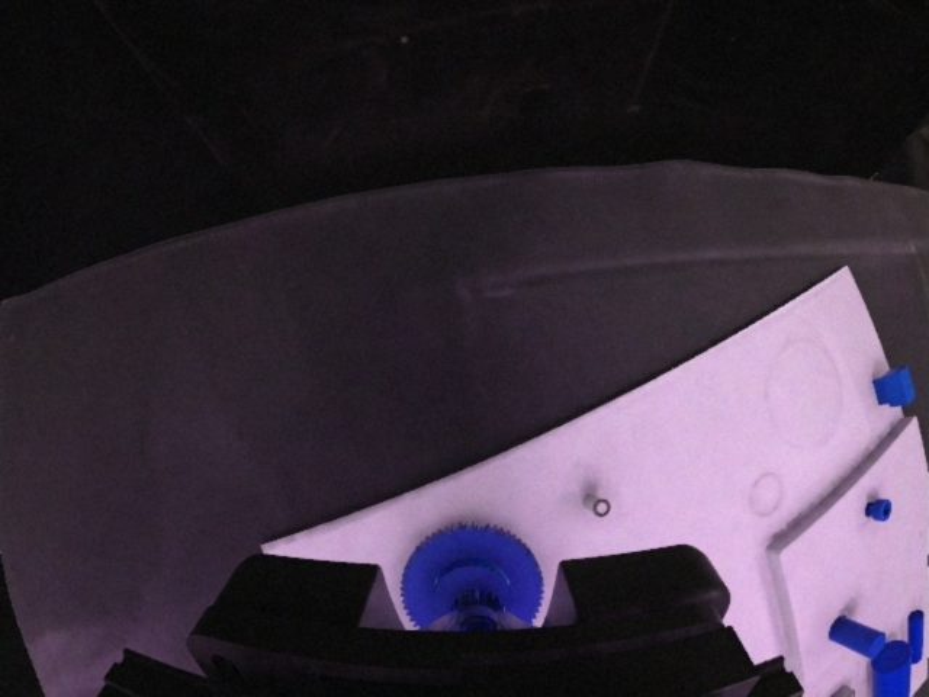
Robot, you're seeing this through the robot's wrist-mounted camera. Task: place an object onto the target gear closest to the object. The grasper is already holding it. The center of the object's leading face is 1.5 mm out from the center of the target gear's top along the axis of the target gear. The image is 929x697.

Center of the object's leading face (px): (477, 611)
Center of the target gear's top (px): (472, 601)
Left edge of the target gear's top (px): (431, 601)
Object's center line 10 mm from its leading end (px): (477, 621)
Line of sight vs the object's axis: 25°
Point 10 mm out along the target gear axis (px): (472, 611)
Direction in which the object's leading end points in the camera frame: [0.01, 0.18, 0.98]
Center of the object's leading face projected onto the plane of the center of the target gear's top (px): (477, 609)

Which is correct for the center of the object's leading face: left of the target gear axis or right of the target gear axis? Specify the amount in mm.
2.0 mm right

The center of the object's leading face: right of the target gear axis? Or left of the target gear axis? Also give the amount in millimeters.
2.0 mm right

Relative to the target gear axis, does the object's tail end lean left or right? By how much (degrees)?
1° right

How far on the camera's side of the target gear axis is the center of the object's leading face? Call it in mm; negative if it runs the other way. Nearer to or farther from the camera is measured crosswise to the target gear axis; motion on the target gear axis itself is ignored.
-3.8

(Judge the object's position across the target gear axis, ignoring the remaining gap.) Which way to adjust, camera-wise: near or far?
Near.
